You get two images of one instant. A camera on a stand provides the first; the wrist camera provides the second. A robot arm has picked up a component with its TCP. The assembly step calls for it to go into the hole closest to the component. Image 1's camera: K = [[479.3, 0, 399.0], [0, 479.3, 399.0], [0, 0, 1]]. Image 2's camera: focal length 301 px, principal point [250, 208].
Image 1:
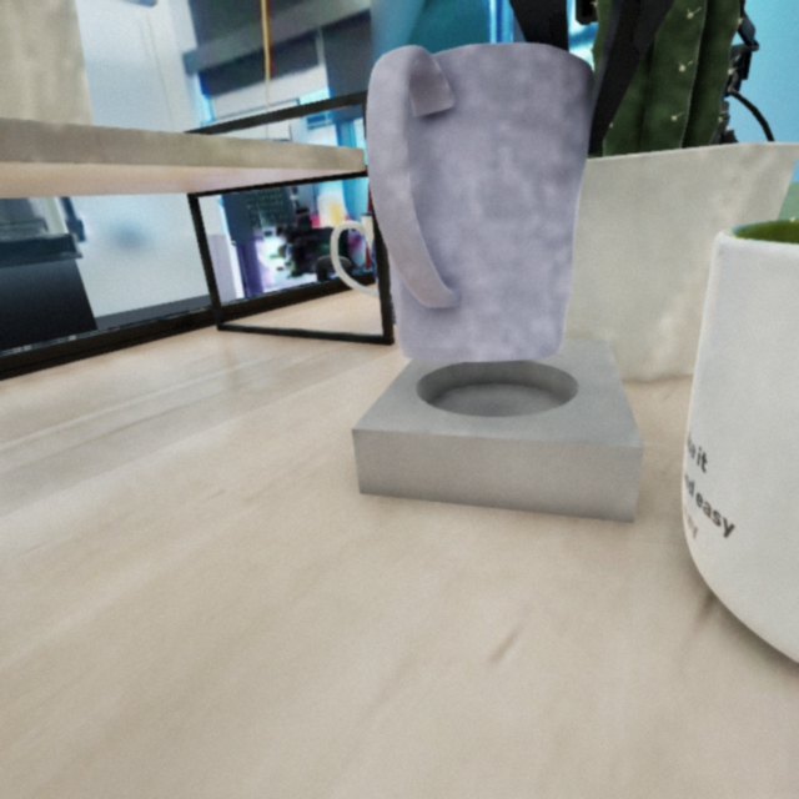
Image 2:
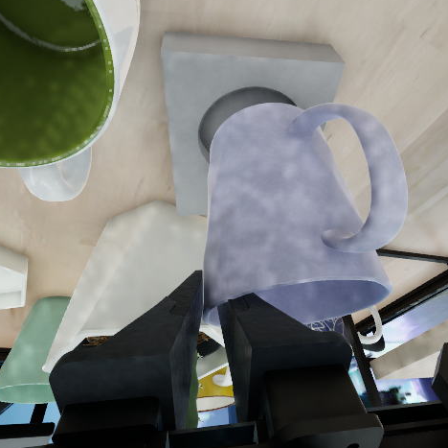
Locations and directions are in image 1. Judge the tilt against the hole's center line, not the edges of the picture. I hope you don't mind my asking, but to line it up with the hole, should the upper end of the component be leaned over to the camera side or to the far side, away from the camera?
Camera side
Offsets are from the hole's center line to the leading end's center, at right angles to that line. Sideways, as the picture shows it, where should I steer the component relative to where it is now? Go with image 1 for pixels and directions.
Further right
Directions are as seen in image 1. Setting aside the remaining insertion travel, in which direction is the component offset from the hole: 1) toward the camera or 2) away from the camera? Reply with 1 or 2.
1
